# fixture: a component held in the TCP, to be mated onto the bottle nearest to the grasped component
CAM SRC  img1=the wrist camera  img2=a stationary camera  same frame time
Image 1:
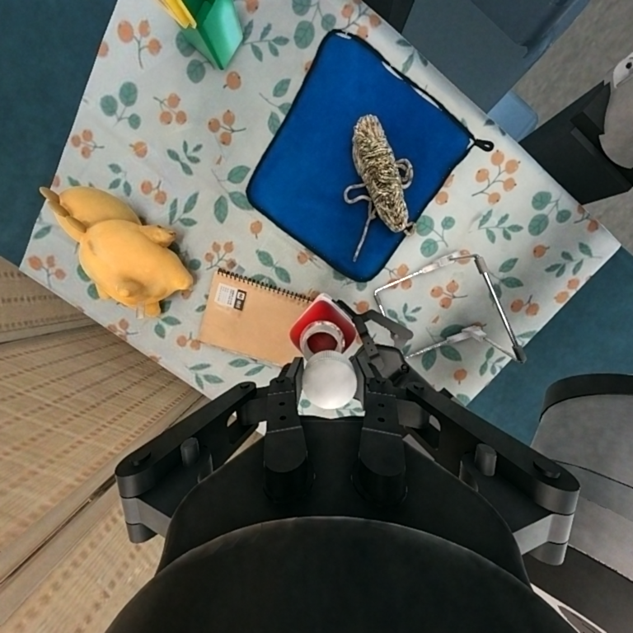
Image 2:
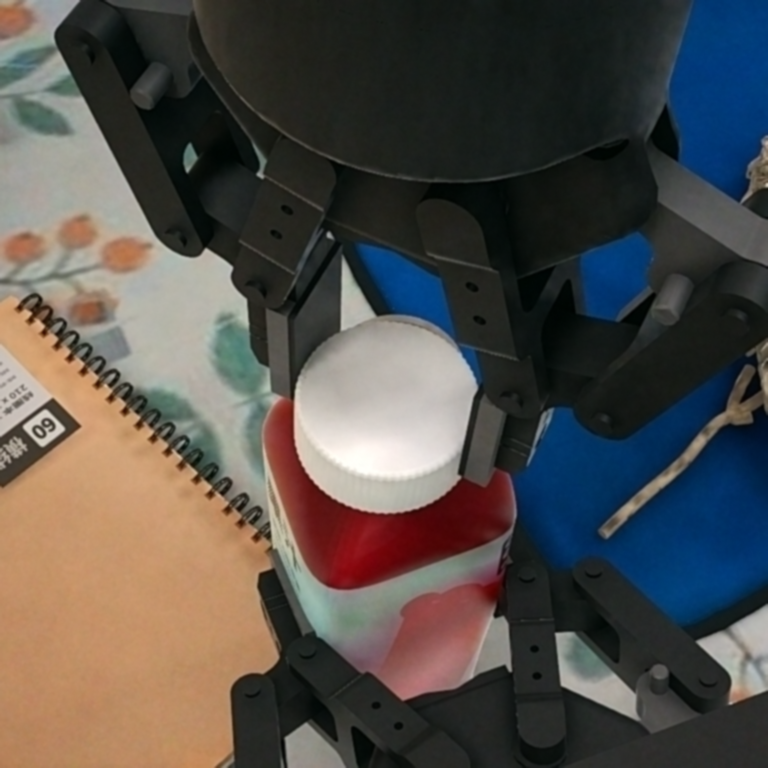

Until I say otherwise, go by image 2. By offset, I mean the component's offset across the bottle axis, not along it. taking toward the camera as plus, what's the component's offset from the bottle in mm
+20.1 mm
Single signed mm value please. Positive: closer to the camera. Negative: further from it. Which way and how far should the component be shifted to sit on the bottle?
-20.1
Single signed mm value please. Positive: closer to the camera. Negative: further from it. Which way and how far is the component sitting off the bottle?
20.1
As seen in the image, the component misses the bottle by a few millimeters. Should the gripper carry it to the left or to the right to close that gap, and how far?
To the right, 1.7 mm
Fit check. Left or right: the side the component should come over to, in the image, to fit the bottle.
Right
